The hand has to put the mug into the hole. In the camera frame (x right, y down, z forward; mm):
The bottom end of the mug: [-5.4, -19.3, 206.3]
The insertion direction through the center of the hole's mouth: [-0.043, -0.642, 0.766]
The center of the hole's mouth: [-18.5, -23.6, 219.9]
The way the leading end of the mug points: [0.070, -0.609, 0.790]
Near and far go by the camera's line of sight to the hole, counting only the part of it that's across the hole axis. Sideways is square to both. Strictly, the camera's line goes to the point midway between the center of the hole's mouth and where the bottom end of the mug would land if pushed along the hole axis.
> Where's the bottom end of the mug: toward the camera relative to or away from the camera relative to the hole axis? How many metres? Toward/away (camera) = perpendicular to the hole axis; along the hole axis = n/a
0.0059 m toward

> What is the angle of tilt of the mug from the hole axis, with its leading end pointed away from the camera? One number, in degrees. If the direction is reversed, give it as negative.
2

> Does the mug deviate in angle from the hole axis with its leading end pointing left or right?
right

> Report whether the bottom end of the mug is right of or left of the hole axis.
right
